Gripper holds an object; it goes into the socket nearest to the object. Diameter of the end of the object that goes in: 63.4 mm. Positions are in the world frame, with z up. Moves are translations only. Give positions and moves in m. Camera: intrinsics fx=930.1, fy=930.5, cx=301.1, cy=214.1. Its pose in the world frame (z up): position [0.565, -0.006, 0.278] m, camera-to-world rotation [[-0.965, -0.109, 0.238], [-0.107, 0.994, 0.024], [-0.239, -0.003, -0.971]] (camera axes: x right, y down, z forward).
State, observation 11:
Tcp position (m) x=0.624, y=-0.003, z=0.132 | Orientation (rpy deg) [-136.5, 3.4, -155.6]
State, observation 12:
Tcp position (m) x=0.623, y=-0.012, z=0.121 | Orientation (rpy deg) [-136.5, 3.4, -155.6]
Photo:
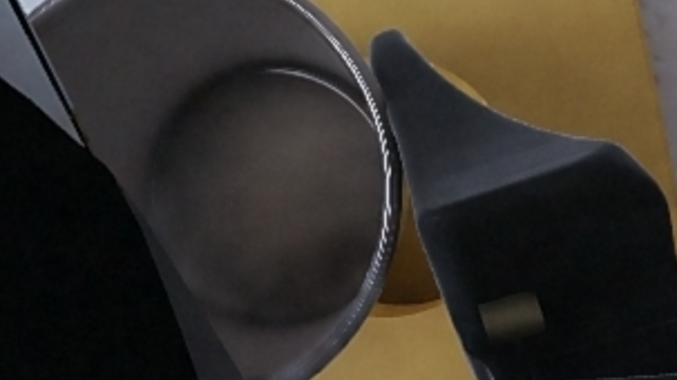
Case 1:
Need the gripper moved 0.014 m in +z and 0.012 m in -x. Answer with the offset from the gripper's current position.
x=-0.012, y=0.000, z=0.014
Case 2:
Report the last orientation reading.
[-136.5, 3.4, -155.6]
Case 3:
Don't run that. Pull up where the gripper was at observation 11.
x=0.624, y=-0.003, z=0.132
